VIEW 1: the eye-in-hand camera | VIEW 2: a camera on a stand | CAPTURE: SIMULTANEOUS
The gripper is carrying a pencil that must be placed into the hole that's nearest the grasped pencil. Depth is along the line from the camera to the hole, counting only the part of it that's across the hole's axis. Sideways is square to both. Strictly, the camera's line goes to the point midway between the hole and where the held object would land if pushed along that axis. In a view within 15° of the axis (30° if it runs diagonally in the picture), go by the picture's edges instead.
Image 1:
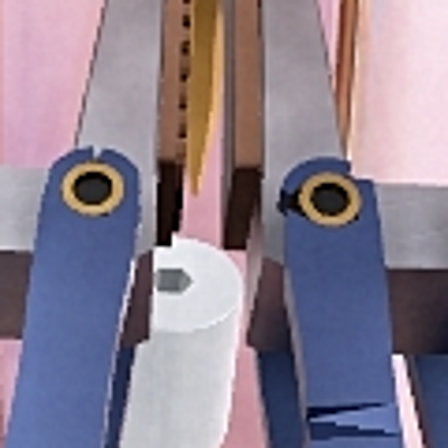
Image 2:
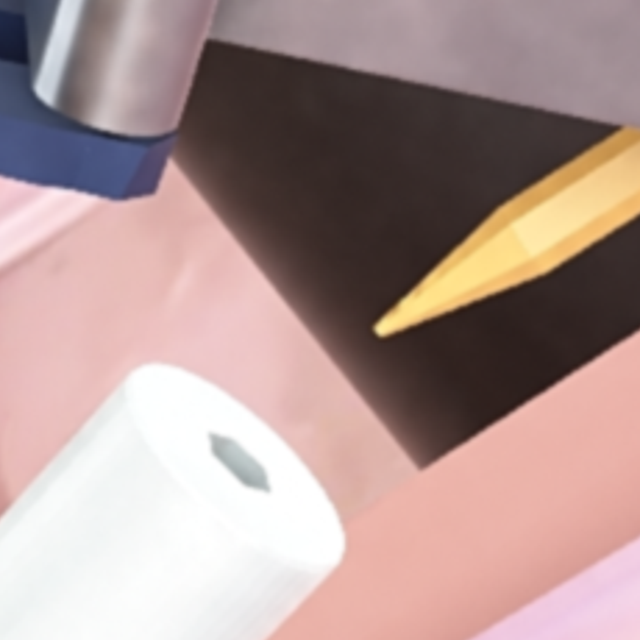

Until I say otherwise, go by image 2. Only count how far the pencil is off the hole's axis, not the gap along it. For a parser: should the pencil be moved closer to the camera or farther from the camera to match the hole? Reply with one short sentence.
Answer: It should be moved farther from the camera.
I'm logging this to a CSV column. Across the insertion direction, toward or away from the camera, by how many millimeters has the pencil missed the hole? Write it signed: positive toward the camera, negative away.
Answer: 2.6
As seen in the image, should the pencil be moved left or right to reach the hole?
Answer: Left
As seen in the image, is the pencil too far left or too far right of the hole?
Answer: Too far right
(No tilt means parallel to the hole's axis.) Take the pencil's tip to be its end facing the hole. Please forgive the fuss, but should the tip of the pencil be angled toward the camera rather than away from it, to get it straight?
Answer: No
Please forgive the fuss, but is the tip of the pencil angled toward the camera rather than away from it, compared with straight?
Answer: Yes
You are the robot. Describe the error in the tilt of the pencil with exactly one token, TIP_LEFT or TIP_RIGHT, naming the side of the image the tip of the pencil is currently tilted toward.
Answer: TIP_LEFT
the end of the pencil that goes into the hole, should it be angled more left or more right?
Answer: right
